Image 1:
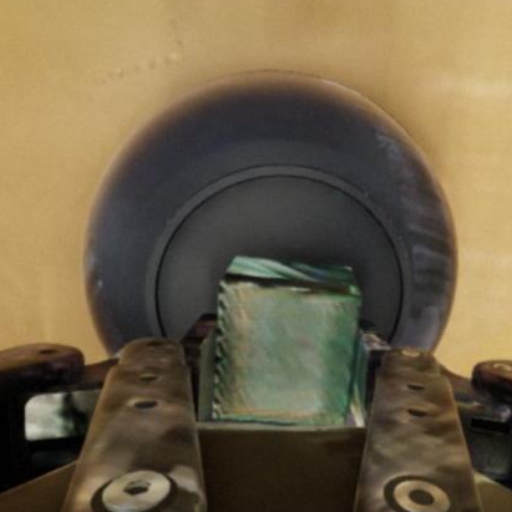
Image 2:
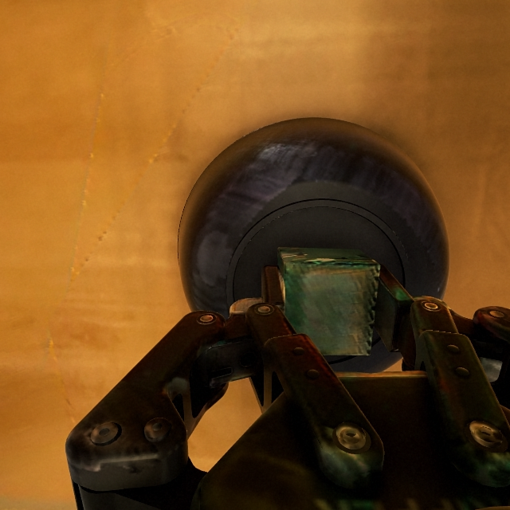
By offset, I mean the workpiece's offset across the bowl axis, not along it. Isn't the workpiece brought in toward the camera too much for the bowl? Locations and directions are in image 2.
Yes
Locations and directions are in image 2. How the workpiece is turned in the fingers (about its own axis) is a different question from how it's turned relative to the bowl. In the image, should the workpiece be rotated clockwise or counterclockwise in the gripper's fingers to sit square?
counterclockwise
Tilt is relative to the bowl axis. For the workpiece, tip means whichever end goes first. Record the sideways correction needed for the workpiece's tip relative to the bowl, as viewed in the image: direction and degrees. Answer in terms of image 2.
Right, 5°
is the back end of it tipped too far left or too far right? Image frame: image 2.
right
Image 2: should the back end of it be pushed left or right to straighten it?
left
